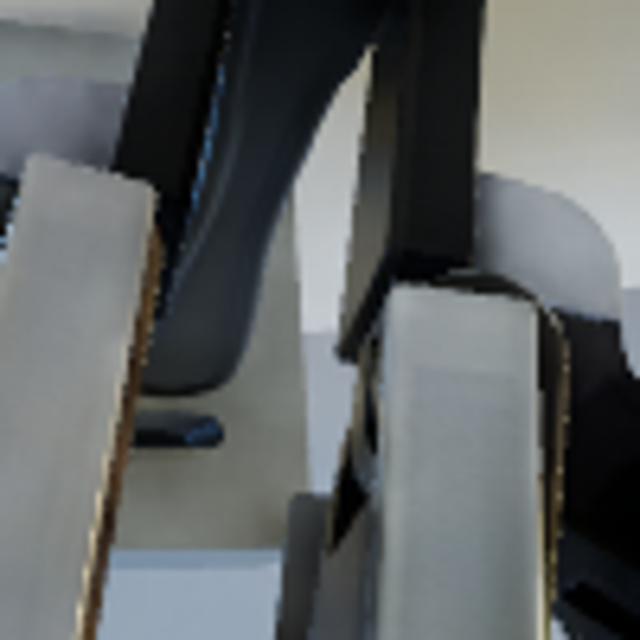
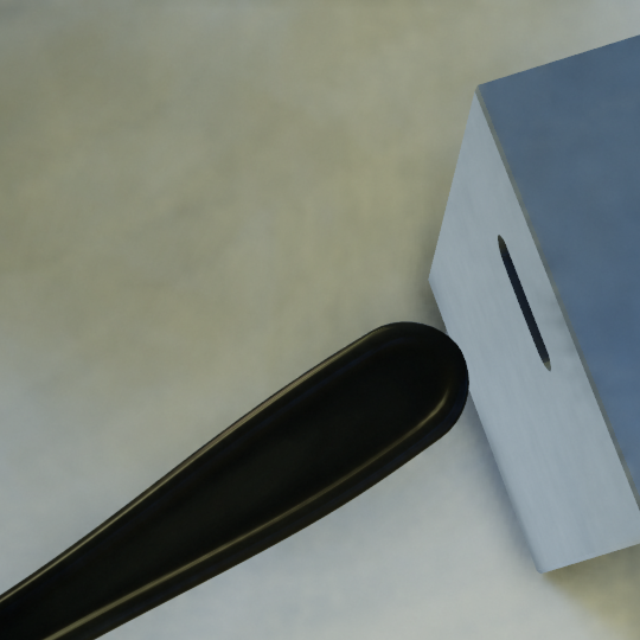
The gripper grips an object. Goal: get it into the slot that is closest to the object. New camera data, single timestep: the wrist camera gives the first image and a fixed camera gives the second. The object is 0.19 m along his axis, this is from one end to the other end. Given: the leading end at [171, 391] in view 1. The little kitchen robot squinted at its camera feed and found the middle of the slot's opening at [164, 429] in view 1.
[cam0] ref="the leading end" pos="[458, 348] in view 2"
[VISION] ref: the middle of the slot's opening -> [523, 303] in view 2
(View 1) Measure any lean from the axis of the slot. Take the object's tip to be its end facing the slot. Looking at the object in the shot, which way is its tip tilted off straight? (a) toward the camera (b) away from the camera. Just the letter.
b

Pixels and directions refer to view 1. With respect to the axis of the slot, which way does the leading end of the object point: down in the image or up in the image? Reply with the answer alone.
down

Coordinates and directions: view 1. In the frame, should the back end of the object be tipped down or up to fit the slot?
down

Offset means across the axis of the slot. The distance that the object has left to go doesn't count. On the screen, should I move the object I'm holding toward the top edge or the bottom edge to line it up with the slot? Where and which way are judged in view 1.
bottom
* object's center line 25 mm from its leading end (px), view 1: [186, 340]
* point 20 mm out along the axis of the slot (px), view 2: [396, 345]
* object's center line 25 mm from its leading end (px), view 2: [319, 440]
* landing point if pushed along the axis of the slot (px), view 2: [525, 325]
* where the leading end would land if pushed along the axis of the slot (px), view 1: [150, 404]

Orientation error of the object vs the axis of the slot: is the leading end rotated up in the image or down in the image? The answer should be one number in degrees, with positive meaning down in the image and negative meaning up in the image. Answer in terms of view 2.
-15

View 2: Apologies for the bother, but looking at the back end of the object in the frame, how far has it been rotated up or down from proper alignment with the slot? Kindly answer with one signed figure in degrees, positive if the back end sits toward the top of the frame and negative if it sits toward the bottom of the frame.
-15°
